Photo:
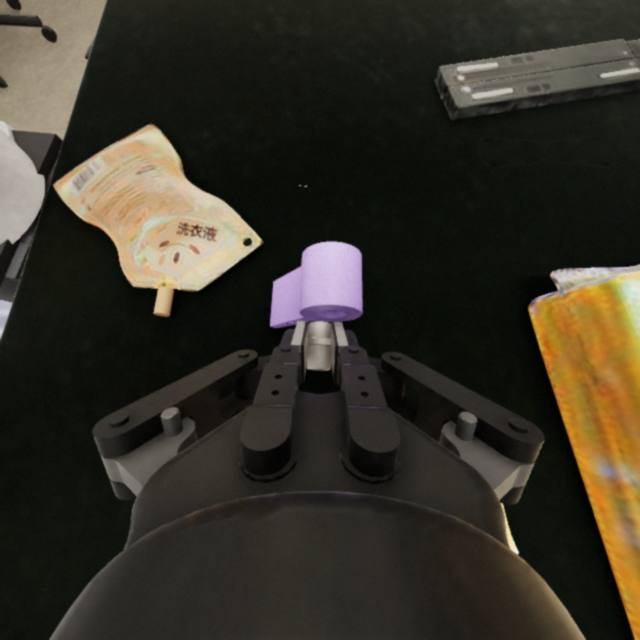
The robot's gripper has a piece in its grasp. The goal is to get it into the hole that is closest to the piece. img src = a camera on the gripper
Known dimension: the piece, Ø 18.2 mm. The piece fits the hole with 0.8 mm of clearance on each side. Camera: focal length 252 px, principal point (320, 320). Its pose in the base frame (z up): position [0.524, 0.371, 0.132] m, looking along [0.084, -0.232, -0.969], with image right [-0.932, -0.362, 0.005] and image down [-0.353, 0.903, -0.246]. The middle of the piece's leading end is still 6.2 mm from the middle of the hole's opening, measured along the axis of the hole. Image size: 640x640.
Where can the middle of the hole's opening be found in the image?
(330, 314)

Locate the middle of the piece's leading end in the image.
(320, 323)

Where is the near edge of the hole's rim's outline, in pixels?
(331, 310)

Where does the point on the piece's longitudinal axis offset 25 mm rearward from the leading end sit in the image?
(318, 361)

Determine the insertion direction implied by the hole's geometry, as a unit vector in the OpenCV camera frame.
[0.03, -0.97, 0.25]

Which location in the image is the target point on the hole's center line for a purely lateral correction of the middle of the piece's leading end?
(330, 323)

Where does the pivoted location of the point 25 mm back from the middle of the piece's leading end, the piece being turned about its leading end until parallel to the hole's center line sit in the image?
(319, 362)

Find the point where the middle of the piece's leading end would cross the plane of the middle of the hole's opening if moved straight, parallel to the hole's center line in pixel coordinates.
(320, 314)

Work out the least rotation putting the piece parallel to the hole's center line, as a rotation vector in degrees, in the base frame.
[-1, 0, 0]

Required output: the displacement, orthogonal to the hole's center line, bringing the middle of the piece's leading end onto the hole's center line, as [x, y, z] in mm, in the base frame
[-6.3, -2.2, 1.9]

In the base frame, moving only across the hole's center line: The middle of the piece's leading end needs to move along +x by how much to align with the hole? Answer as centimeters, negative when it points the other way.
-0.6

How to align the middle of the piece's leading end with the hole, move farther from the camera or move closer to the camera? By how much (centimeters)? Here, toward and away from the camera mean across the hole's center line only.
Hard to tell from this view: somewhere between 0.4 cm closer and 0.7 cm farther. I'd look again from closer, or from another side.

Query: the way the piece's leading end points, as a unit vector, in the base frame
[0.33, -0.94, -0.01]

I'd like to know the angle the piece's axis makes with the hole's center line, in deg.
1°
